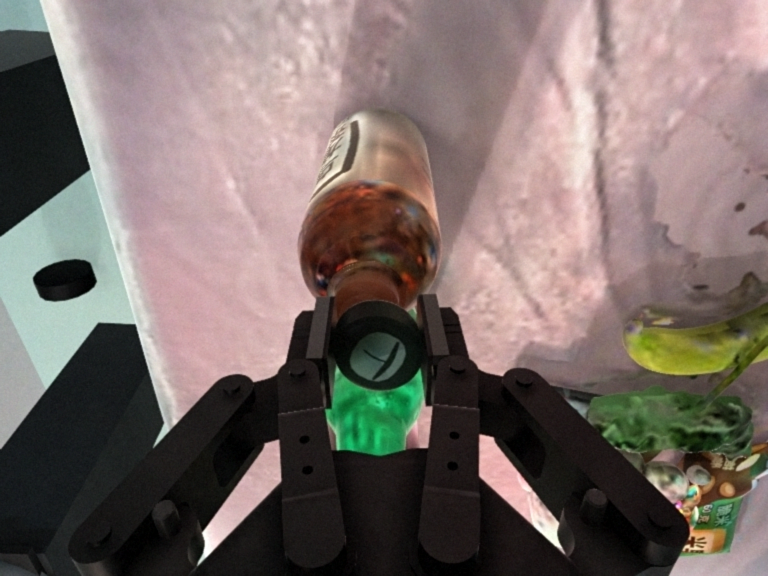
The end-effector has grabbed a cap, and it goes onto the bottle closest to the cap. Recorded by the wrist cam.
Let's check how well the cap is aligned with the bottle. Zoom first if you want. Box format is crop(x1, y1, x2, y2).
crop(300, 250, 450, 400)
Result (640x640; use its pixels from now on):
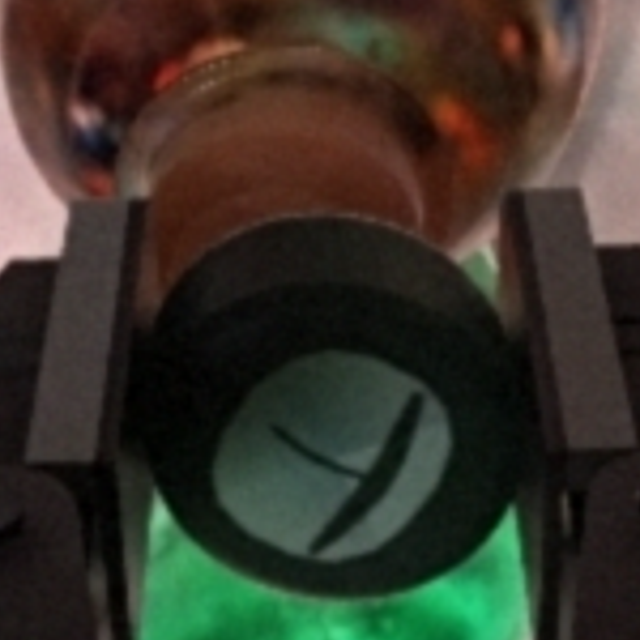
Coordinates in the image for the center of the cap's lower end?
(329, 359)
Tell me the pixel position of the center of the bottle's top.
(278, 285)
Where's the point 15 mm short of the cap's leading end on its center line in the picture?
(329, 453)
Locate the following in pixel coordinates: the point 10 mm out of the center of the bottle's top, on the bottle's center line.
(274, 354)
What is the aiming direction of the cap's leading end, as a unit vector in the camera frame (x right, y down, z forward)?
[-0.01, -0.42, 0.91]
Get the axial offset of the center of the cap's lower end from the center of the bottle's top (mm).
11.4 mm
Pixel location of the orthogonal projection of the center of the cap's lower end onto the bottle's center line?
(273, 364)
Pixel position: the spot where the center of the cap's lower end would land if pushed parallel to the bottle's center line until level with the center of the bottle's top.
(331, 281)
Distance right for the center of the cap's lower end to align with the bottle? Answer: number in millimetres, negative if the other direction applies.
-4.8
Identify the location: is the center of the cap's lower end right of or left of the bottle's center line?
right
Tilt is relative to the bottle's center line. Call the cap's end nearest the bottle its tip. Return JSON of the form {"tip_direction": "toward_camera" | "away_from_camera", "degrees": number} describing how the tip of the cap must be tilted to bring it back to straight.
{"tip_direction": "toward_camera", "degrees": 8}
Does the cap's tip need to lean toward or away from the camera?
It needs to lean toward the camera.
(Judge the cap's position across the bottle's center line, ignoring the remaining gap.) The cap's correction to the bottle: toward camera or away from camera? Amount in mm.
Away from camera, 0.8 mm.
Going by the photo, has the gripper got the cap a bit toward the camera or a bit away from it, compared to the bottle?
A bit toward the camera, 0.8 mm.
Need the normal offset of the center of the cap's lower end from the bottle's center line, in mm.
4.8 mm
